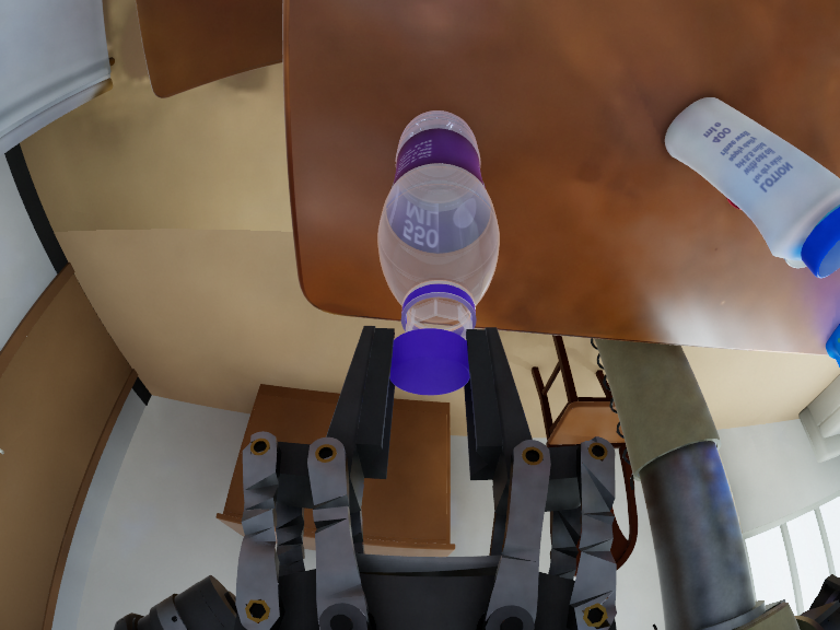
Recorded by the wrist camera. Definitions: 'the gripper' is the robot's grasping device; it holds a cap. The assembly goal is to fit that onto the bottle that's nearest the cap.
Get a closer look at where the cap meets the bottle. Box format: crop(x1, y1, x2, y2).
crop(350, 290, 510, 450)
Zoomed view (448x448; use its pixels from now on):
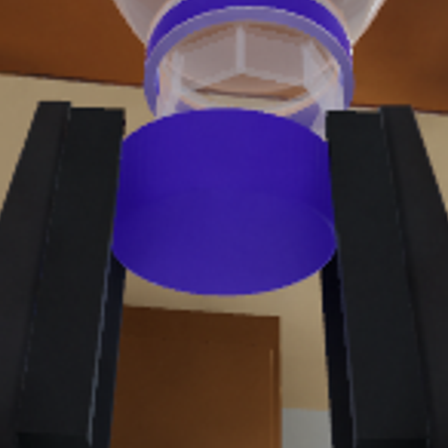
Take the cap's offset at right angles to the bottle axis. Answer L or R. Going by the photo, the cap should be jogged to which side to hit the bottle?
R
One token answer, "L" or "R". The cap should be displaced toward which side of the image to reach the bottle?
R
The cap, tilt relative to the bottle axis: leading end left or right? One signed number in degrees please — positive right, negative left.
-0.7
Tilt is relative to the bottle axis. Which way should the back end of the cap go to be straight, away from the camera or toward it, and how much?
Toward the camera, 6.3 degrees.
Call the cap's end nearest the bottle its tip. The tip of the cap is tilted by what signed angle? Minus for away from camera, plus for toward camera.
+6.3°
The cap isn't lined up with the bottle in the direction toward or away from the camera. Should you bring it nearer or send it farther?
Nearer
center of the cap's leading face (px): [224, 175]
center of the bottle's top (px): [248, 133]
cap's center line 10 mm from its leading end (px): [223, 236]
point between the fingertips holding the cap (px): [224, 170]
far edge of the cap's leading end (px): [224, 232]
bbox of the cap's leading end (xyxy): [109, 106, 339, 232]
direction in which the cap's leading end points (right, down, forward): [0.02, -0.78, 0.62]
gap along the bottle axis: 0.0047 m
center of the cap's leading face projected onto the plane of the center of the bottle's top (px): [224, 150]
